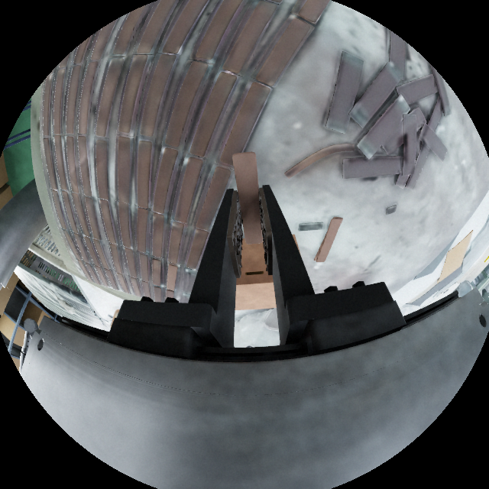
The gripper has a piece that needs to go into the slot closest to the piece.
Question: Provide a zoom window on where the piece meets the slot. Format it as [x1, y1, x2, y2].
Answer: [210, 200, 310, 300]
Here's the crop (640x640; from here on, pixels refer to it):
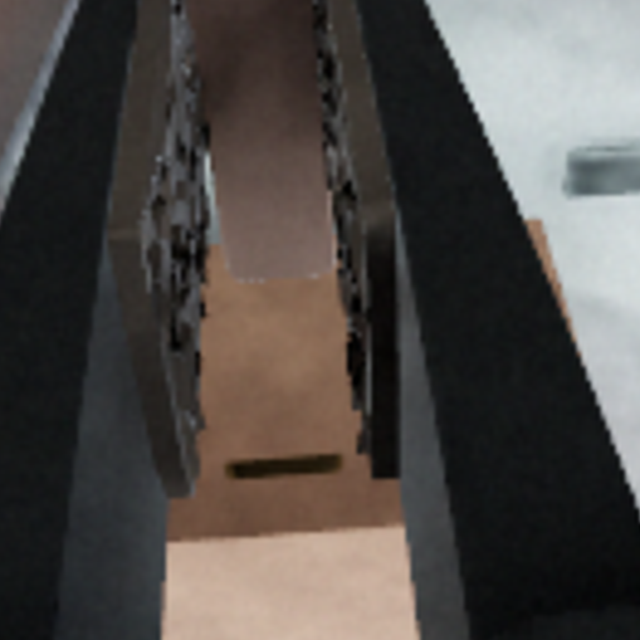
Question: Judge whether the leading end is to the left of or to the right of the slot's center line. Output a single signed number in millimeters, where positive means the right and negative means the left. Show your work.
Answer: Leading end at x=281, y=279, slot at x=283, y=467
Gap along the axis ≈ 30.3 mm
Pushed straight in, it lands at x=299, y=442
Its miss has a component of 18.3 px to the right
Scale that way ≈ 7.61 px/mm
Offset = 18.3 / 7.61 = 2.4 mm
So: +2.4
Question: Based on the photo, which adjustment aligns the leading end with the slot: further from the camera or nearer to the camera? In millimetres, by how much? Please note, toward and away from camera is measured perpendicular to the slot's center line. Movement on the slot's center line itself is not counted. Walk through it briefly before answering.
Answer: Leading end at x=281, y=279, slot at x=283, y=467
Gap along the axis ≈ 30.3 mm
Pushed straight in, it lands at x=299, y=442
Its miss has a component of 22.8 px further from the camera
Scale that way ≈ 6.08 px/mm
Offset = 22.8 / 6.08 = 3.8 mm
So: 3.8 mm nearer
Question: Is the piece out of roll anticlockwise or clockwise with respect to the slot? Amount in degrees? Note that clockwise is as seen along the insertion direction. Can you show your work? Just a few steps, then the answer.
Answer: Across its leading end, its midline runs from x=229, y=283 to x=334, y=275
Matched to the slot, that would run from x=229, y=283 to x=334, y=275
So it's rolled about 0°
So: 0°
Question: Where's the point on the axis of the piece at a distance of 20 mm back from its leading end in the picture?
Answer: x=266, y=138
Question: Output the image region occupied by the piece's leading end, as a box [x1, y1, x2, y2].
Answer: [230, 272, 334, 286]
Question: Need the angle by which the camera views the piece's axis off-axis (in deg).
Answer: 46
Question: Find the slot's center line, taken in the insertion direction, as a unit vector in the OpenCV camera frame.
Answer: [0.12, 0.71, 0.70]
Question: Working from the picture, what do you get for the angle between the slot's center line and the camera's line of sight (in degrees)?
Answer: 36
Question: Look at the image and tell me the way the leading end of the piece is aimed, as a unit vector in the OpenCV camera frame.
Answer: [0.11, 0.71, 0.69]
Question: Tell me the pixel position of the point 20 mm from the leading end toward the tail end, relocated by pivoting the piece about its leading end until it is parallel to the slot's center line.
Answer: x=266, y=139
